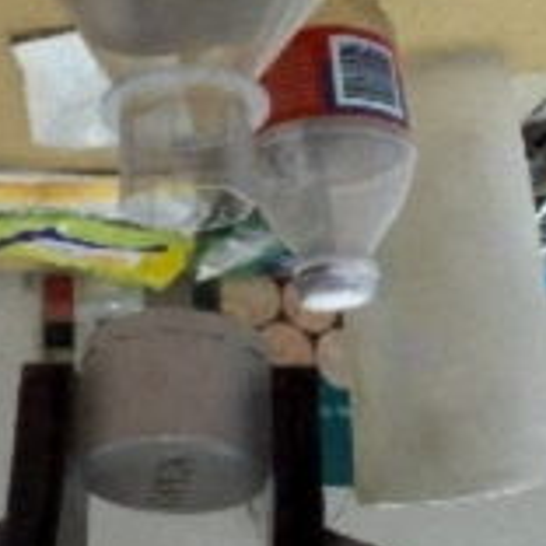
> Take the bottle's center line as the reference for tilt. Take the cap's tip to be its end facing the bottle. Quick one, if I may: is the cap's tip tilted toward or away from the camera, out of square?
Away
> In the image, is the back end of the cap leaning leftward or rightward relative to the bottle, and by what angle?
Leftward, 3.8°
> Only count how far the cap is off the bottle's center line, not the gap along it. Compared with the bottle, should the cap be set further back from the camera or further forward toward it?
Further back
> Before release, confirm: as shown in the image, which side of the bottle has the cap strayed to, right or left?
Left
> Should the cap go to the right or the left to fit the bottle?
It should go to the right.
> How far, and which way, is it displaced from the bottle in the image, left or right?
2.2 mm left
